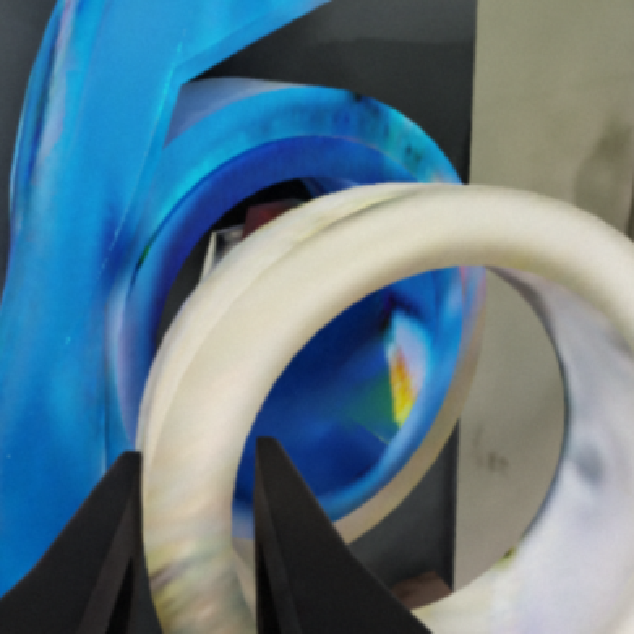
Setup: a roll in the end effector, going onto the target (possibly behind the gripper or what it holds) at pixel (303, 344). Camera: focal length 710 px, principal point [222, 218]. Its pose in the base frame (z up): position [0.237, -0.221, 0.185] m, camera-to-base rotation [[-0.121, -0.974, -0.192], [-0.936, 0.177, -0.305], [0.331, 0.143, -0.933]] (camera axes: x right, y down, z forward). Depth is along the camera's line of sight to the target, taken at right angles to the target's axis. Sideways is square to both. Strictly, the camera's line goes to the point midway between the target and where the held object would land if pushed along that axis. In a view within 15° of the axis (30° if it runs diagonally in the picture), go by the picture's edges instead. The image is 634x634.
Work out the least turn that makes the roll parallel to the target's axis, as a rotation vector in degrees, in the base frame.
[5, -4, 0]
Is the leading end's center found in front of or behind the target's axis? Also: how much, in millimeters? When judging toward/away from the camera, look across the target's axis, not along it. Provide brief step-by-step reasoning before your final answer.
Leading end at [396, 435], target at [303, 344]
Gap along the axis ≈ 23.5 mm
Pushed straight on, it lands at [337, 389]
Its miss has a component of 53.7 px away from the viewer
Scale that way ≈ 3.93 px/mm
Offset = 53.7 / 3.93 = 13.7 mm
Answer: behind, 13.7 mm
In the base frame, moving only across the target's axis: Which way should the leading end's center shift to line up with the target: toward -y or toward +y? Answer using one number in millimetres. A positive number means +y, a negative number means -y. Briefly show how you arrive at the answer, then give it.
Move toward the bottom of the picture ≈ -3.7 mm, along [-0.69, 0.72, 0.00]
Move away from the viewer ≈ -13.7 mm, along [-0.72, -0.69, 0.00]
y: -3.7 × 0.72 + -13.7 × -0.69 = 6.8 mm
Answer: 6.8
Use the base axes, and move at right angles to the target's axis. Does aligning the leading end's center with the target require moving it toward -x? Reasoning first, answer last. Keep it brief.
Move toward the bottom of the picture ≈ -3.7 mm, along [-0.69, 0.72, 0.00]
Move away from the viewer ≈ -13.7 mm, along [-0.72, -0.69, 0.00]
x: -3.7 × -0.69 + -13.7 × -0.72 = 12.4 mm
Answer: no
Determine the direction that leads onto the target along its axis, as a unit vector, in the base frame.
[0.00, 0.00, -1.00]
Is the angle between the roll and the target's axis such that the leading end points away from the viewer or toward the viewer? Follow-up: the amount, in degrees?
away, 6°
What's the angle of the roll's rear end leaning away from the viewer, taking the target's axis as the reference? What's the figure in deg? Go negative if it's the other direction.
-6
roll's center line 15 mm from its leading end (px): [439, 469]
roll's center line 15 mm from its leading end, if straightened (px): [446, 472]
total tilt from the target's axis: 6°
